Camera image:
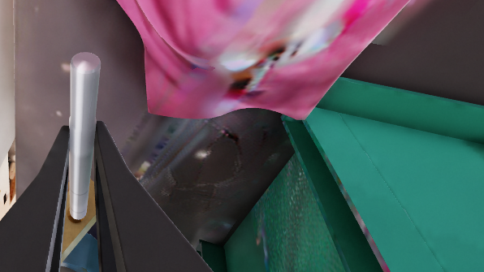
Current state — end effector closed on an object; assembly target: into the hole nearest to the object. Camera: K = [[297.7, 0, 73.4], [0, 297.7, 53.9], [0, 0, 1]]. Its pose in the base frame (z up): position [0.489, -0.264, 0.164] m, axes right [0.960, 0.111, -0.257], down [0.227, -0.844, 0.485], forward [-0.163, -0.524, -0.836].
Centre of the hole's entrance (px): [75, 213]
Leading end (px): [78, 210]
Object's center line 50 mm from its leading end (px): [79, 177]
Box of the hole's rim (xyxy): [67, 204, 84, 223]
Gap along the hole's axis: 16 mm
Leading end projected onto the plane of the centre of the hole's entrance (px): [76, 218]
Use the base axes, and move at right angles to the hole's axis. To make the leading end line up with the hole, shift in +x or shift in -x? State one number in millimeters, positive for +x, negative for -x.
-1
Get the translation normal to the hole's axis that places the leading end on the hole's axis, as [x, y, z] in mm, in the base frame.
[-1.0, 0.7, -2.8]
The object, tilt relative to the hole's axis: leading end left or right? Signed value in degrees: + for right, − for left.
+4
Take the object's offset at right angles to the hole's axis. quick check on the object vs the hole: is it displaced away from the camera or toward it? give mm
toward the camera, 3 mm
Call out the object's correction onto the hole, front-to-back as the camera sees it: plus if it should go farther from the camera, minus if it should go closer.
+3 mm
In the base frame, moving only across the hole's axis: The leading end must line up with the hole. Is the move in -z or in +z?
-z
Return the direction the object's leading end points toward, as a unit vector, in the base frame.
[0.04, -0.97, -0.24]
